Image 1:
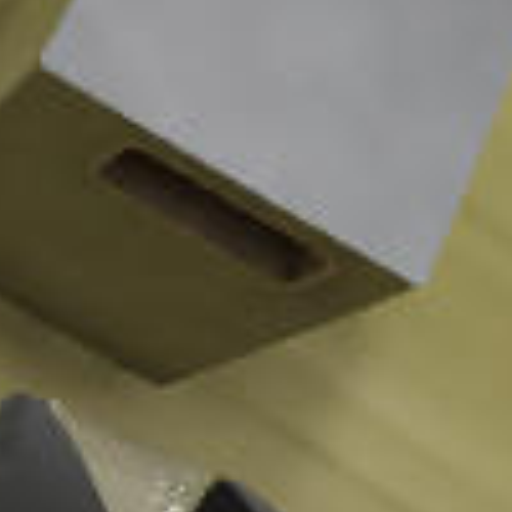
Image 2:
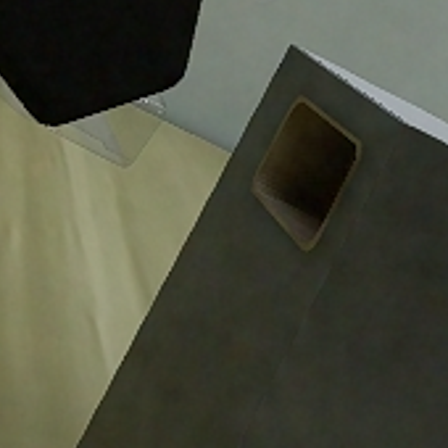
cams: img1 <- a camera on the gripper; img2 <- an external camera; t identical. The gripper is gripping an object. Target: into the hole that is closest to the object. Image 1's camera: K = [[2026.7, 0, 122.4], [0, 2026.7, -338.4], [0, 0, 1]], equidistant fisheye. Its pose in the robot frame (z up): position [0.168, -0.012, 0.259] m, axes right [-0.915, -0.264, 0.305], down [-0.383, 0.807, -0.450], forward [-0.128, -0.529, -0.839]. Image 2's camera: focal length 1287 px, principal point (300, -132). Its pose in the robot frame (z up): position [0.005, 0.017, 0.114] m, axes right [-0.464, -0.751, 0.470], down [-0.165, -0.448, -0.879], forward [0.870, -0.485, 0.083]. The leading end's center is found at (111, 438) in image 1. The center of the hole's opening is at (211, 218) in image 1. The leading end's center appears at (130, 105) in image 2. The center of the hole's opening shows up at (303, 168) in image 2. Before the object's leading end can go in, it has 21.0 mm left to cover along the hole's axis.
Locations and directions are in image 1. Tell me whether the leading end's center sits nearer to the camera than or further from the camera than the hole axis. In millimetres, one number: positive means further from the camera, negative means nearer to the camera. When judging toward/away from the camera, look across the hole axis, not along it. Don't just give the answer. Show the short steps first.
Image 1: leading end at (111, 438), hole at (211, 218)
Image 2: leading end at (130, 105), hole at (303, 168)
Let g be the gap along the axis, d the offset away from image 1's camera, and s the offset to the right in image 1
s ≈ 0.7 mm
In image 1 it looks 20.4 mm out along the axis: 0.94 g + 0.35 d = 20.4
In image 2 it looks 1.9 mm across the axis (down is positive): 1.0 d - 0.09 s = 1.9
Solving: g = 21.0 mm, d = 2.0 mm
Final answer: 2.0

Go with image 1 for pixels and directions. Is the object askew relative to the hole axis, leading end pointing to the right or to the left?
left

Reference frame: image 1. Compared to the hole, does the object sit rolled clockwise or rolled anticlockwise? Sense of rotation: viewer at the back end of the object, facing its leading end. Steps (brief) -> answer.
Across its leading end, its midline runs from (25, 398) to (194, 475)
Matched to the hole, that would run from (20, 400) to (200, 473)
So it's rolled about 8° clockwise
Final answer: clockwise

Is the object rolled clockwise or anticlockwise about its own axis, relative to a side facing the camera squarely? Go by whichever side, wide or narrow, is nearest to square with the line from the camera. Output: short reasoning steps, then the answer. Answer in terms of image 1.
Across its leading end, its midline runs from (25, 398) to (194, 475)
Square to the camera, that would run from (15, 406) to (207, 469)
So it's rolled about 23° clockwise
Final answer: clockwise

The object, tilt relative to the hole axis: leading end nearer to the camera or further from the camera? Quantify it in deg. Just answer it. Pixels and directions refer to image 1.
2° further

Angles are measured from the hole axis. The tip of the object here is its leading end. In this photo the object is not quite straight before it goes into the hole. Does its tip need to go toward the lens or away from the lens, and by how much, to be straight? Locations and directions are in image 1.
Toward the lens, 2°

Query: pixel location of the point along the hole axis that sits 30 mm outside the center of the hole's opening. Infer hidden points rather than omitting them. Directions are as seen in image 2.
(60, 50)

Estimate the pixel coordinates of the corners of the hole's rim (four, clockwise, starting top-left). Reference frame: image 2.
(298, 97), (361, 148), (308, 249), (252, 185)

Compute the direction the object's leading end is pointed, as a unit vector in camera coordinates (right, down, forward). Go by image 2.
[0.75, 0.51, 0.42]

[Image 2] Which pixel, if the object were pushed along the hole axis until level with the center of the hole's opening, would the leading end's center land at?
(298, 186)

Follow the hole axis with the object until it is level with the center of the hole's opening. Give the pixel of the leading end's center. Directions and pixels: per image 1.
(215, 228)

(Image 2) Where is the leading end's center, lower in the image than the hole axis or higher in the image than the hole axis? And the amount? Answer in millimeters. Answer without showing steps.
1.9 mm lower

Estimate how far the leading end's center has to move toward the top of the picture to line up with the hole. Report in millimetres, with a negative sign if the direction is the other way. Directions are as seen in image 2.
1.9
